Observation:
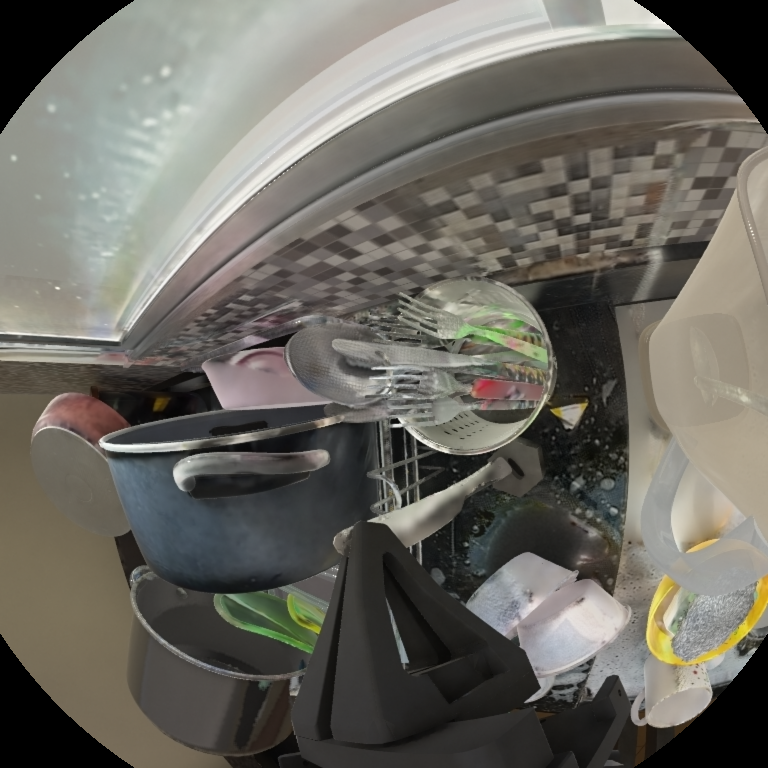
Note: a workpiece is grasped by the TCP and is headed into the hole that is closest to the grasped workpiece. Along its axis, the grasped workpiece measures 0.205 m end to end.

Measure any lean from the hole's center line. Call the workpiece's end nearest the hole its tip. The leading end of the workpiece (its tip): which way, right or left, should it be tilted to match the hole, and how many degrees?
Left, 3°
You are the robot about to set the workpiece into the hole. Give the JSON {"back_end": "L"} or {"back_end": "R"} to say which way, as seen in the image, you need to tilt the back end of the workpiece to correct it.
{"back_end": "R"}
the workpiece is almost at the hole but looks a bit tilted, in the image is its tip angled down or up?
its tip is angled down.
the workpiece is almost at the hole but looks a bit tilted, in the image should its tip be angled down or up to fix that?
its tip should be angled up.
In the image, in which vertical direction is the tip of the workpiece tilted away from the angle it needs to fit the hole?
Down
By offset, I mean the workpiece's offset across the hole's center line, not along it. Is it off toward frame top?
Yes
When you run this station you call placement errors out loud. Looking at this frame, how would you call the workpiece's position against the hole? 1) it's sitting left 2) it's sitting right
1
